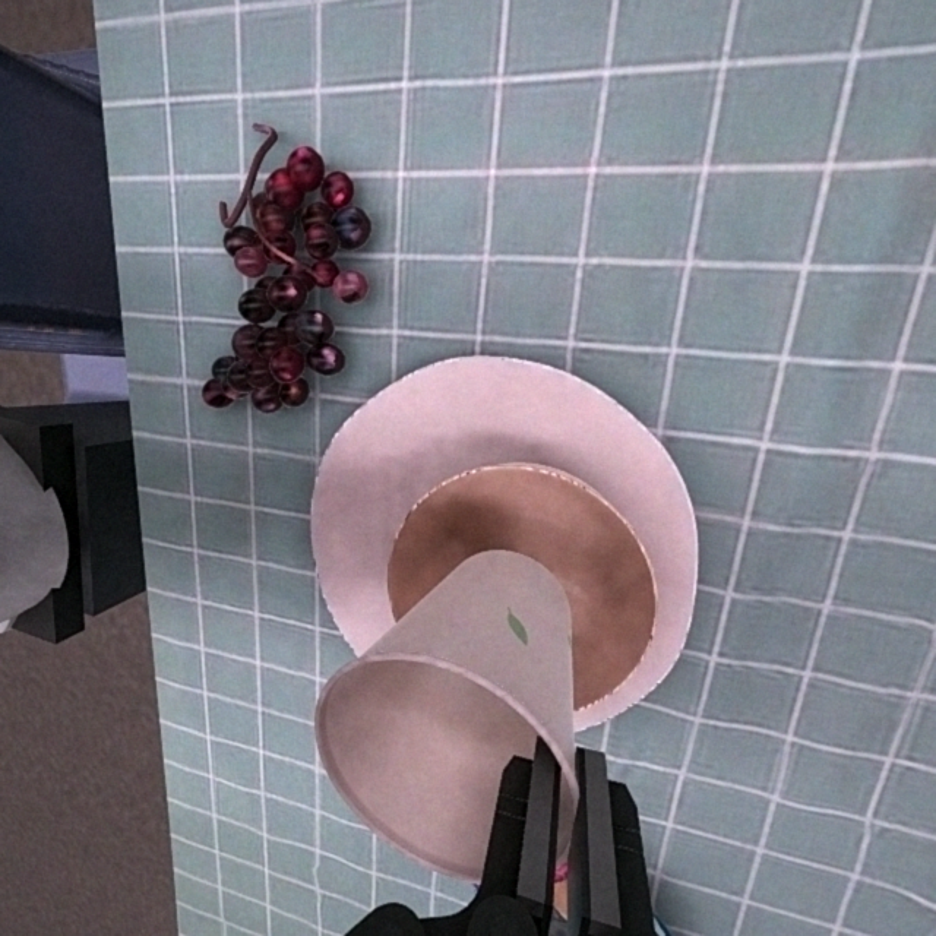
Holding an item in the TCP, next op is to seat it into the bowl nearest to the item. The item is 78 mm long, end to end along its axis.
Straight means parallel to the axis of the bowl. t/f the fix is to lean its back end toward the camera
true

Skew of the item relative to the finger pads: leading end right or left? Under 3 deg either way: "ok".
right
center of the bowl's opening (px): (512,598)
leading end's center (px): (507,604)
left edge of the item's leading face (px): (451,581)
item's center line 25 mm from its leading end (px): (491,643)
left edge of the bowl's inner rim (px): (391,554)
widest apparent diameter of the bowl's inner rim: 271 px
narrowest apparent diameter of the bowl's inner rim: 238 px
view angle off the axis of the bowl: 29.1 deg
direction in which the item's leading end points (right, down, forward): [0.32, -0.29, 0.90]
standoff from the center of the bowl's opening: 7.0 mm
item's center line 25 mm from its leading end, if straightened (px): (497,638)
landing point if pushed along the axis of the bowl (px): (510,596)
